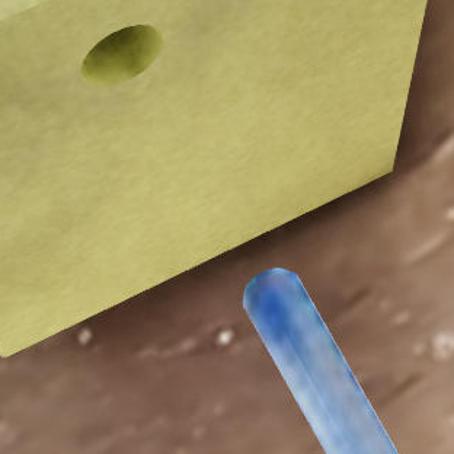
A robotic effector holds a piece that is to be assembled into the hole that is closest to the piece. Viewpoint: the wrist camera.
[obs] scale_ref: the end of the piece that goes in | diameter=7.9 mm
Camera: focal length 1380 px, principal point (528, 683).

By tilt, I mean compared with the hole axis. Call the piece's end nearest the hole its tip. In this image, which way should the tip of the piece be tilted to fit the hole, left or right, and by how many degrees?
Left, 2 degrees
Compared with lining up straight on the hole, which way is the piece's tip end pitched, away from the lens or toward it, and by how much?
Away from the lens, 3°
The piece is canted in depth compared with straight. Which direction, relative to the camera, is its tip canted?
Away from the camera
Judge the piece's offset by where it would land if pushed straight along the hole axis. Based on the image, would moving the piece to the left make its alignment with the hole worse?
No
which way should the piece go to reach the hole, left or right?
left
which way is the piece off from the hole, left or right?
right
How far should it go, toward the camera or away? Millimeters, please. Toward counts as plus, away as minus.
+3.5 mm
